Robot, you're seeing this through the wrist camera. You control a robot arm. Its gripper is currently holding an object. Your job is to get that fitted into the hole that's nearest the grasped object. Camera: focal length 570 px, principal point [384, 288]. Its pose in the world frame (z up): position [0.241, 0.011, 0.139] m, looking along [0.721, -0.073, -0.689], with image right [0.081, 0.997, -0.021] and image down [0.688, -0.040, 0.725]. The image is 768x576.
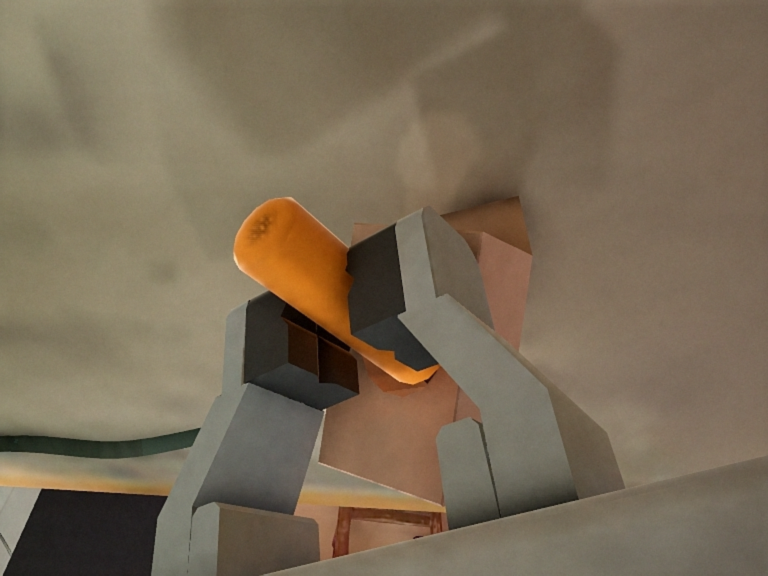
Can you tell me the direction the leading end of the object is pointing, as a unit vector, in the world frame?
[0.85, 0.51, -0.09]
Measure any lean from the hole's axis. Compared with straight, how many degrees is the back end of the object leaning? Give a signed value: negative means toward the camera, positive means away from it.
+9.3°
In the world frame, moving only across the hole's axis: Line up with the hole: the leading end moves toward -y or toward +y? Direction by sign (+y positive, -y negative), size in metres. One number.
-0.0056
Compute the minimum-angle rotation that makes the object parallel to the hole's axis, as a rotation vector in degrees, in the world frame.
[-14, 23, 0]
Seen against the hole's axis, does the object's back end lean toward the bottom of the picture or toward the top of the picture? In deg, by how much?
Up, 25.9°
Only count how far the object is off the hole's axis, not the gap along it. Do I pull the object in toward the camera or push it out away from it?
Push it out away from the camera, 6.2 mm.
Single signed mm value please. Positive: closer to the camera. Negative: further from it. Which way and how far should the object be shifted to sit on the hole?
-6.2
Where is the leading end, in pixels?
[421, 355]
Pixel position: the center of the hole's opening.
[399, 351]
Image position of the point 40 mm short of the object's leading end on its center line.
[275, 240]
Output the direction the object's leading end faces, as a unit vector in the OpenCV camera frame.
[0.58, 0.50, 0.64]
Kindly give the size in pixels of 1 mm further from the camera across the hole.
4.3
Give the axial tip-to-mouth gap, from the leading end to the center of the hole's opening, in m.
0.0025 m
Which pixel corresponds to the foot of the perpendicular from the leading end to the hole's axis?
[393, 351]
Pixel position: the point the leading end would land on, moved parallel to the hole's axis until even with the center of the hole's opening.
[427, 355]
